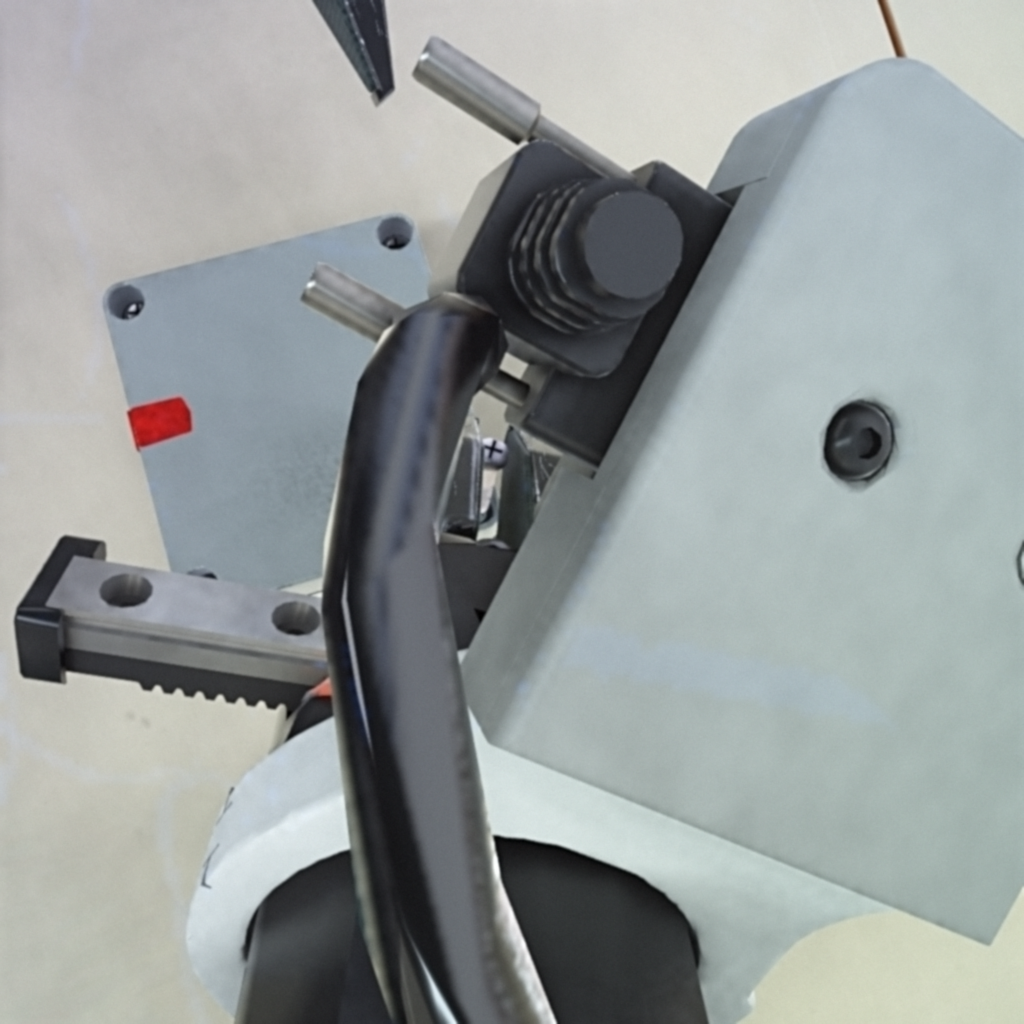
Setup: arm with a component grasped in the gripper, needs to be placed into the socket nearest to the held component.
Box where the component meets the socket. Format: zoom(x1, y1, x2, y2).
zoom(420, 430, 540, 550)
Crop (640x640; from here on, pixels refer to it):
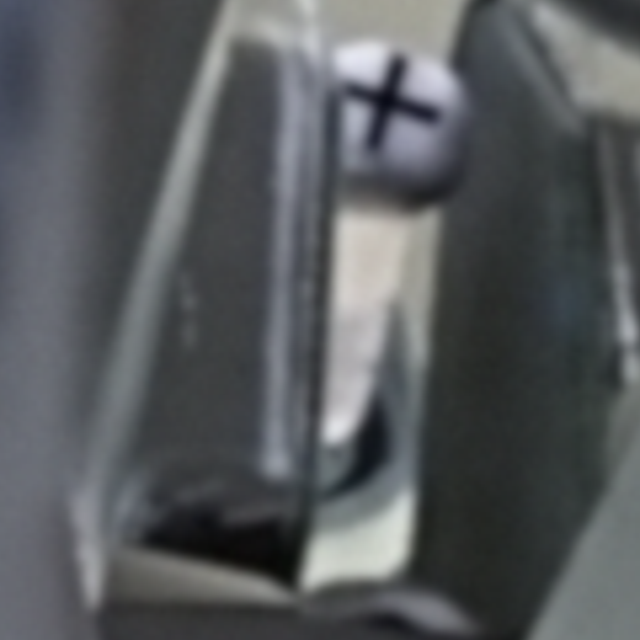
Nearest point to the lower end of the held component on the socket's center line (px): [308, 398]
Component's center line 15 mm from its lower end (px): [356, 224]
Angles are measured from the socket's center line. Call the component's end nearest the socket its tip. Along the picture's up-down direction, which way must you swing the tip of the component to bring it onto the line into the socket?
Upward
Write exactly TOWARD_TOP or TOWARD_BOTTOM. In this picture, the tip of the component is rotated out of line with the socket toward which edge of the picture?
TOWARD_BOTTOM
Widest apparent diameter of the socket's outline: 195 px
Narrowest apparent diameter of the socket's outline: 190 px
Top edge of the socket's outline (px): [307, 312]
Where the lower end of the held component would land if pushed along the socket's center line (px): [309, 418]
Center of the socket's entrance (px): [307, 408]
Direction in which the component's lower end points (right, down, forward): [-0.15, 0.48, 0.87]
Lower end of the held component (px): [311, 409]
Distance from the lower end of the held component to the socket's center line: 0.5 mm
